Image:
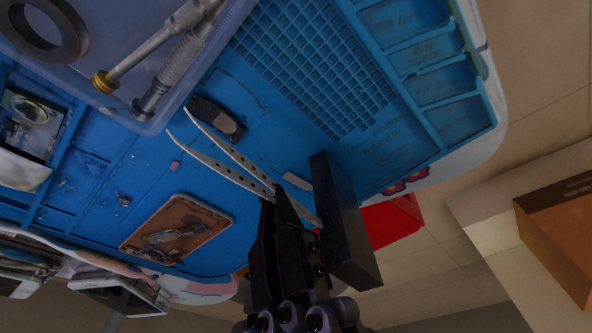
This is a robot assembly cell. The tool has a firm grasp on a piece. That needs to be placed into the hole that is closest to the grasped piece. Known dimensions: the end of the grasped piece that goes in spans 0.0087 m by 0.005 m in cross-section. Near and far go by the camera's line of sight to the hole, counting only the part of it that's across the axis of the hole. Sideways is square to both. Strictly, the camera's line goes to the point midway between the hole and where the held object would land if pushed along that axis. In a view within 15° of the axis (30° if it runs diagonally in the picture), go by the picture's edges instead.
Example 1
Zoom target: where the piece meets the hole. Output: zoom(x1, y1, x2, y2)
zoom(270, 160, 370, 260)
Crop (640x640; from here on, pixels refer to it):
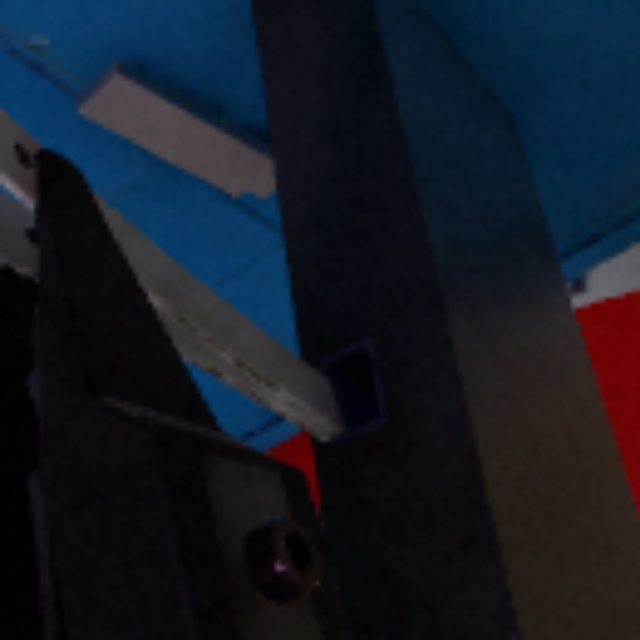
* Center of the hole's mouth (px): (352, 390)
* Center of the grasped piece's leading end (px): (326, 410)
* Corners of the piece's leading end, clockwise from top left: (308, 391), (328, 377), (344, 430), (323, 445)
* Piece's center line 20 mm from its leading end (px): (204, 327)
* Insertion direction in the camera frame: [0.59, 0.58, 0.56]
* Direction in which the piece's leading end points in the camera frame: [0.67, 0.55, 0.50]
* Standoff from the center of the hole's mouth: 3.4 mm
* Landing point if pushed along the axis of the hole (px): (342, 424)

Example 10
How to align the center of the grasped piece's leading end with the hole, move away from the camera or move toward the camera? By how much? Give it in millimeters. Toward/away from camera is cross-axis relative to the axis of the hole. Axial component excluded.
1.9 mm away

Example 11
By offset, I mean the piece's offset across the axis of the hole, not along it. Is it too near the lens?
Yes

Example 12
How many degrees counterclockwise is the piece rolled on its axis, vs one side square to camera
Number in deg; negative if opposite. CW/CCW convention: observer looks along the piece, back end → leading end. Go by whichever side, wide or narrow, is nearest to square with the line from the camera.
-30

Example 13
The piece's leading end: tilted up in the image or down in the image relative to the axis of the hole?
Up

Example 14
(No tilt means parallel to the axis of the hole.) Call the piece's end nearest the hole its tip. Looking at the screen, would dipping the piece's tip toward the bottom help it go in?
Yes

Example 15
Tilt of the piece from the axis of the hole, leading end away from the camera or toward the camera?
Toward

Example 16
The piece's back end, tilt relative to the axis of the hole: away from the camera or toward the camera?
Away

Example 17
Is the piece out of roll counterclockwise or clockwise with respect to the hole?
Counterclockwise

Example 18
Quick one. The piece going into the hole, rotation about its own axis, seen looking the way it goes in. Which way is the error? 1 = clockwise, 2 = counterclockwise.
2

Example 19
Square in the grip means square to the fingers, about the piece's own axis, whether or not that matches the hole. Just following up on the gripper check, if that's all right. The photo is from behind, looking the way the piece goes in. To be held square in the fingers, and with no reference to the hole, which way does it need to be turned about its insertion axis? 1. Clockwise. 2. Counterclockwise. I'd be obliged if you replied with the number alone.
1

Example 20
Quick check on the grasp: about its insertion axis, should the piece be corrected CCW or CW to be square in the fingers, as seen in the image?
CW
